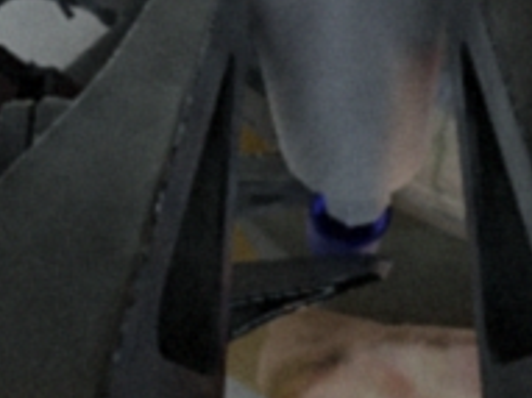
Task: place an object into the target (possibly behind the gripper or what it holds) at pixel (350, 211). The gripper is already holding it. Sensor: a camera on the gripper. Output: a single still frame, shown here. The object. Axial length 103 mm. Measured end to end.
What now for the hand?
Swing the object's rear end 7° to the right and 2° toward the viewer, pivoting on its leading end. Then push it straight in.
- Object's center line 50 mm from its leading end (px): x=349, y=91
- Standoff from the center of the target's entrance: 10.2 mm
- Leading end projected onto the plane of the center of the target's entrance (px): x=352, y=209
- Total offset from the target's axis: 0.6 mm
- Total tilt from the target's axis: 7°
